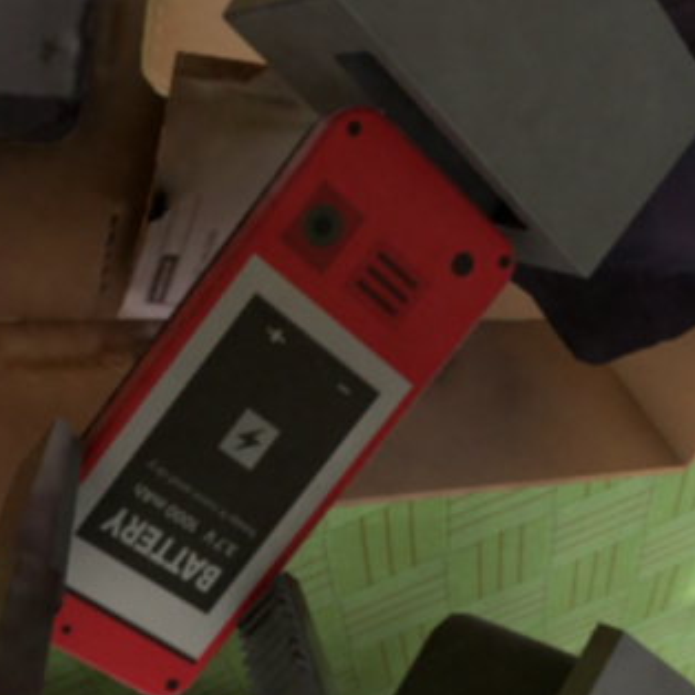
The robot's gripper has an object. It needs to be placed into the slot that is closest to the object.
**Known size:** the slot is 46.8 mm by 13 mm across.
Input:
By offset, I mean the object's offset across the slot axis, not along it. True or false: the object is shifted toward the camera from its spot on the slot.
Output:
False
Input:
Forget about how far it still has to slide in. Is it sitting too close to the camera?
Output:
No
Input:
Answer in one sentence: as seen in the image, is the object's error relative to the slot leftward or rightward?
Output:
Its error is rightward.
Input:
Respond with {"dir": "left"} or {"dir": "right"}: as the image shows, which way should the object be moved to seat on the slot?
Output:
{"dir": "left"}
